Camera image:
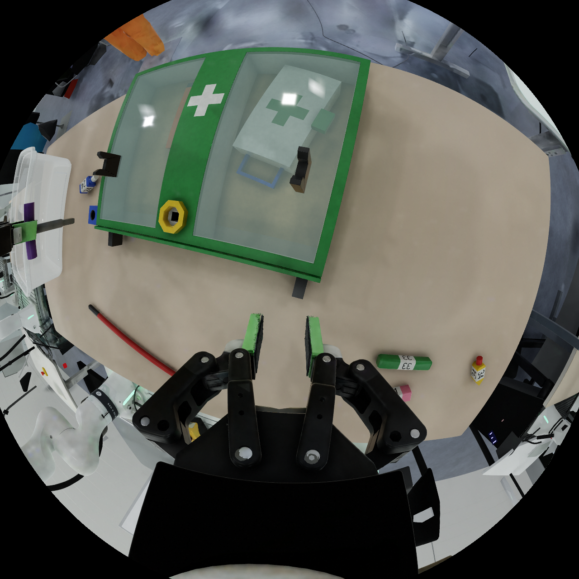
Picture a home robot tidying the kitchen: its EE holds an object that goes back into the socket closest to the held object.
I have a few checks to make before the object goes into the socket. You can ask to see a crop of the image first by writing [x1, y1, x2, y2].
[20, 190, 120, 290]
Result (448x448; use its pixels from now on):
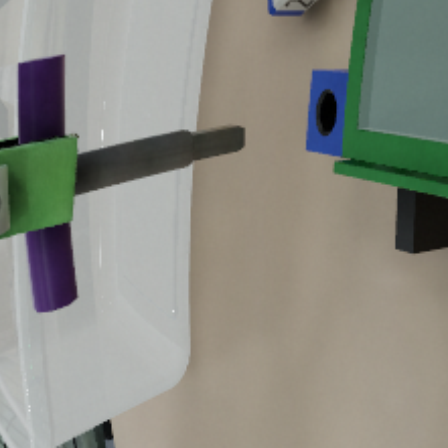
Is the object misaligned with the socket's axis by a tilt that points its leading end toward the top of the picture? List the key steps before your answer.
Leading end at (241, 136)
30 mm back along its center line: (164, 152)
If it were straight, that would be at (164, 145)
The difference has a component of 7.2 px toward the bottom of the picture
At about 3.39 px/mm, that's 7.2 / 3.39 = 2.1 mm
Its rear end leans asin(2.1 / 30) = 4° that way, so its leading end points toward the top of the picture
Final answer: Yes
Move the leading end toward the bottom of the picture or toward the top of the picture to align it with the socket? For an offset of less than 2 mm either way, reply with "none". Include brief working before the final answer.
Leading end at (241, 136), socket at (326, 112)
Gap along the axis ≈ 34.9 mm
Pushed straight in, it lands at (324, 128)
Its miss has a component of 15.6 px toward the bottom of the picture
Scale that way ≈ 2.97 px/mm
Offset = 15.6 / 2.97 = 5.3 mm
Final answer: Up
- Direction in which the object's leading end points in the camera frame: [0.16, -0.35, 0.92]
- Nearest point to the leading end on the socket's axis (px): (243, 119)
